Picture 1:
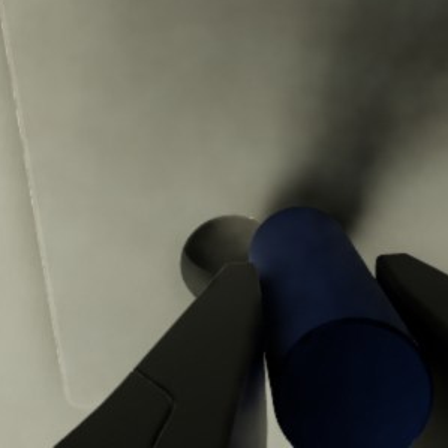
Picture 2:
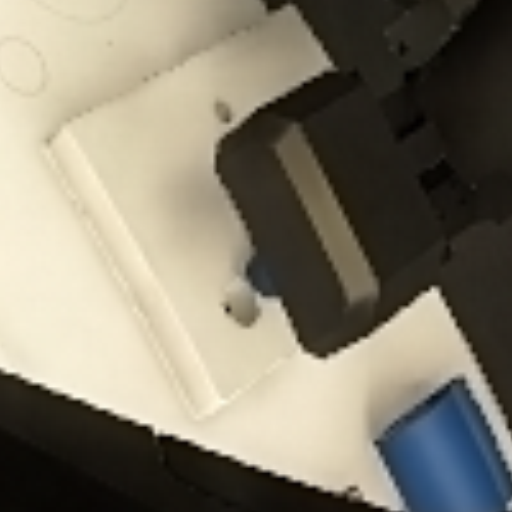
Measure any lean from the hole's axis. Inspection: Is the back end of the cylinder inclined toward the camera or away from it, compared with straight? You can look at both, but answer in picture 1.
The back end is inclined 7.5° toward the camera.
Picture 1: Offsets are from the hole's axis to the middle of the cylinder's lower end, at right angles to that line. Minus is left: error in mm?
11.0 mm
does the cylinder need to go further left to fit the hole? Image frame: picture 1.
yes
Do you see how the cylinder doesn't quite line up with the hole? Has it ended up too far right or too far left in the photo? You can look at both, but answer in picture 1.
It's ended up too far right.
